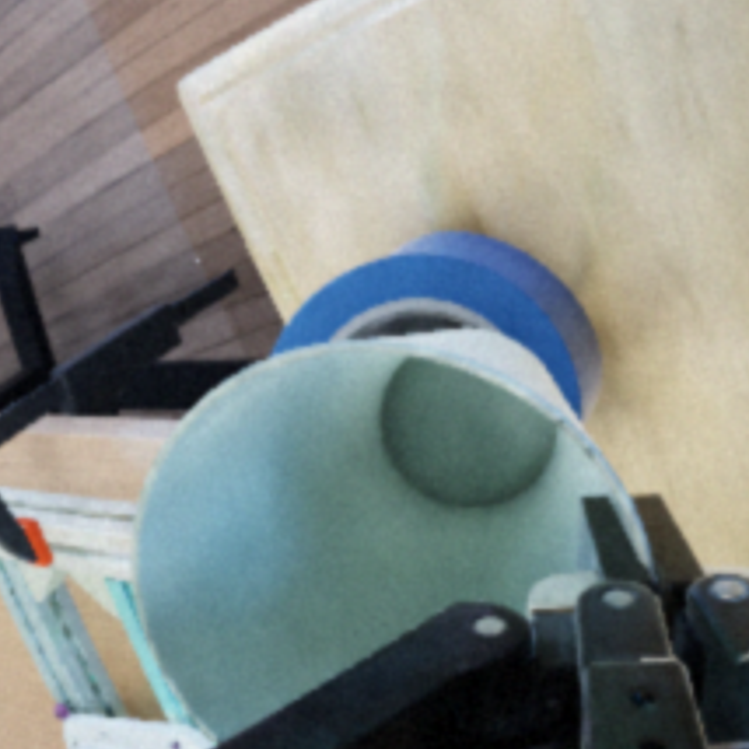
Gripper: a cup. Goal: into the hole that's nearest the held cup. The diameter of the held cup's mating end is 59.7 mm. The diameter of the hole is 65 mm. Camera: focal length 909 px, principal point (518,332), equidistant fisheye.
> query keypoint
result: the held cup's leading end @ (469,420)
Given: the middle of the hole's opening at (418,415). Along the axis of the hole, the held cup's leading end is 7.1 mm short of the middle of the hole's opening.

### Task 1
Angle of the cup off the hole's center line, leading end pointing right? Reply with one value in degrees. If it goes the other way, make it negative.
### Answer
7
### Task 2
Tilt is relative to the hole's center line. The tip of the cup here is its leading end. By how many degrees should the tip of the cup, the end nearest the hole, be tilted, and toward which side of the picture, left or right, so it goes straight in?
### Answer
7° to the left
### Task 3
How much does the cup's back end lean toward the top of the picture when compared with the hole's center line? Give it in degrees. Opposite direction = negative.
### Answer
-14
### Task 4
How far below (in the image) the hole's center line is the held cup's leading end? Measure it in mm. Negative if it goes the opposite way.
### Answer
1.5
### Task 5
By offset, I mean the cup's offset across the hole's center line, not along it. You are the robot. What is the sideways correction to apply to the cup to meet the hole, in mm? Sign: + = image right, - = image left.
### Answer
-15.4 mm
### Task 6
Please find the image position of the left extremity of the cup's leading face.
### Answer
(377,417)
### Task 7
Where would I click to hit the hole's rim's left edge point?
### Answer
(313,414)
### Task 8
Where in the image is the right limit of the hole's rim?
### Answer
(525,415)
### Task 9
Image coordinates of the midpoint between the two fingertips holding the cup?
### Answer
(617,542)
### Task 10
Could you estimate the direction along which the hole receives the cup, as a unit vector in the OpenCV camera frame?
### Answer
[-0.06, 0.09, 0.99]
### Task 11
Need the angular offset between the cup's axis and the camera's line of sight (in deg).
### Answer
16 deg
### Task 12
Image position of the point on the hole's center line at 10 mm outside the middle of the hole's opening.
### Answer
(416,415)
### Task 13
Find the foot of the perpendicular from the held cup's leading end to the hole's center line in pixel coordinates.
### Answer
(417,415)
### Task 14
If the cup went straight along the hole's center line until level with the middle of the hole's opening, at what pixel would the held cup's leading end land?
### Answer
(469,420)
